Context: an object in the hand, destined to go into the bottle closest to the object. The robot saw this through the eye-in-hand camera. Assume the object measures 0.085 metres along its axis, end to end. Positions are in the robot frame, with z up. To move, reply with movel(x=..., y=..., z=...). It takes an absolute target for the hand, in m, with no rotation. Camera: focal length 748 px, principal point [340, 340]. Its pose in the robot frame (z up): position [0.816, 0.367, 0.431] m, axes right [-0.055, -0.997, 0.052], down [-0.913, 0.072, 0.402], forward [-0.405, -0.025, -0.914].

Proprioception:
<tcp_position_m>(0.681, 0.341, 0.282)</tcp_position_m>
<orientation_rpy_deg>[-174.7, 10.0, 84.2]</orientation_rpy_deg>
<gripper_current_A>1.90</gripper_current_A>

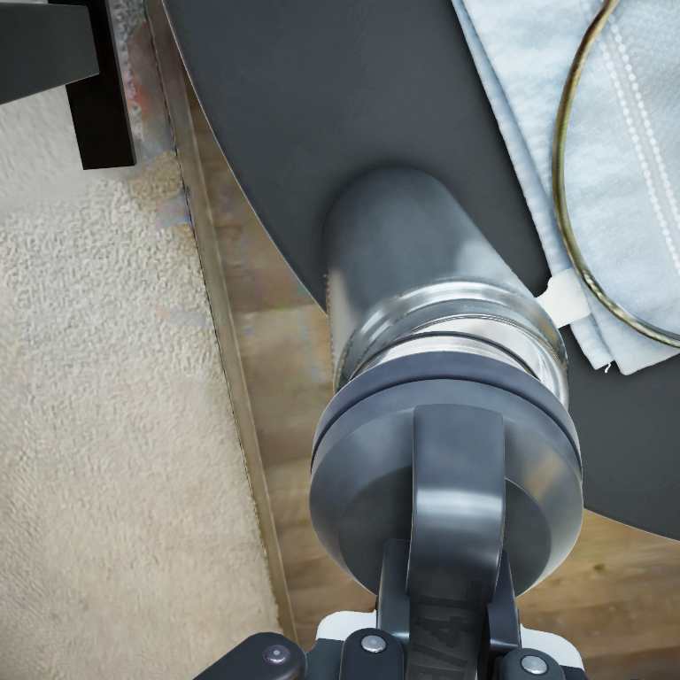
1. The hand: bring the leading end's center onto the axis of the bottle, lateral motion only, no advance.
movel(x=0.677, y=0.333, z=0.282)
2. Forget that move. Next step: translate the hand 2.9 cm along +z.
movel(x=0.681, y=0.341, z=0.311)
